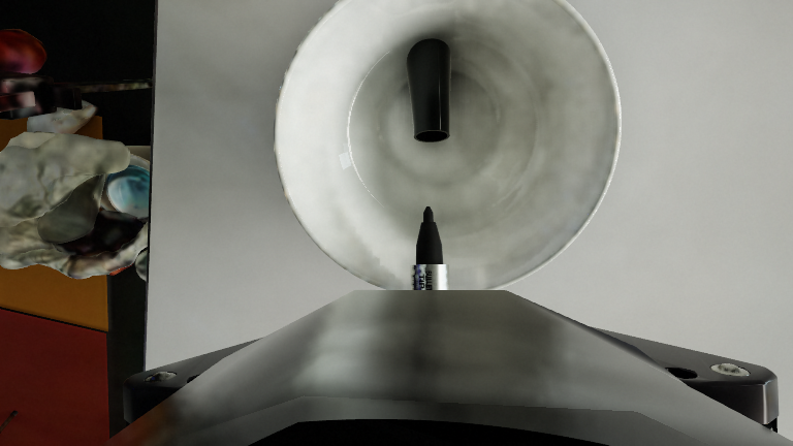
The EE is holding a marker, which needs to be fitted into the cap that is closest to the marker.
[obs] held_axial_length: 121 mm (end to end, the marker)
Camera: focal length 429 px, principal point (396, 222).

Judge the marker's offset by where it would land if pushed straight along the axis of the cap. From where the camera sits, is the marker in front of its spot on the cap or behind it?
in front
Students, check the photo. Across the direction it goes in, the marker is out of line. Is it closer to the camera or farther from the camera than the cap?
Closer
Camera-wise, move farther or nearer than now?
Farther
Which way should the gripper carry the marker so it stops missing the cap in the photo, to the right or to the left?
It should carry it to the right.
